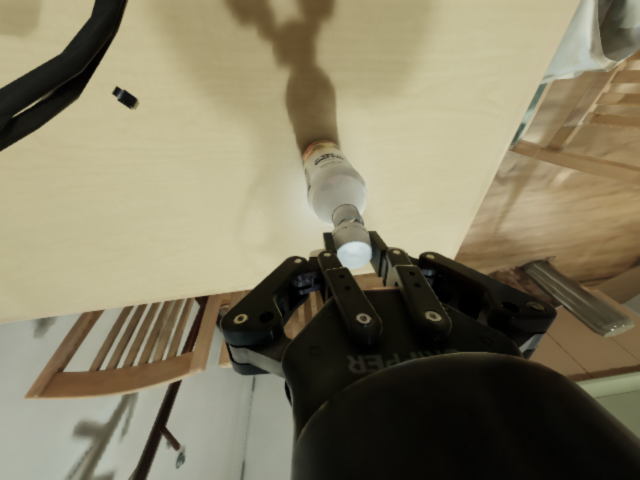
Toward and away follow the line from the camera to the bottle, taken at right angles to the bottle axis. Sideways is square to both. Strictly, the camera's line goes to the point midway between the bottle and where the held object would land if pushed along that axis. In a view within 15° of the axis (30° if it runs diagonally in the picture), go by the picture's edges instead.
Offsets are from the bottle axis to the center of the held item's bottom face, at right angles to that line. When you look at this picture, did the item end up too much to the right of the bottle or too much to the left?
left
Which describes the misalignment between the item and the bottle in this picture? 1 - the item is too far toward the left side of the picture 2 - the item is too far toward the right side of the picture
1
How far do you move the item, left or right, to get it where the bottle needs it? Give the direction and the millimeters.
4.1 mm right
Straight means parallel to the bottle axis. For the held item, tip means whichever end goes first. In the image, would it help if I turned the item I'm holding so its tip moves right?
No
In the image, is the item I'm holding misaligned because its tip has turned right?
Yes
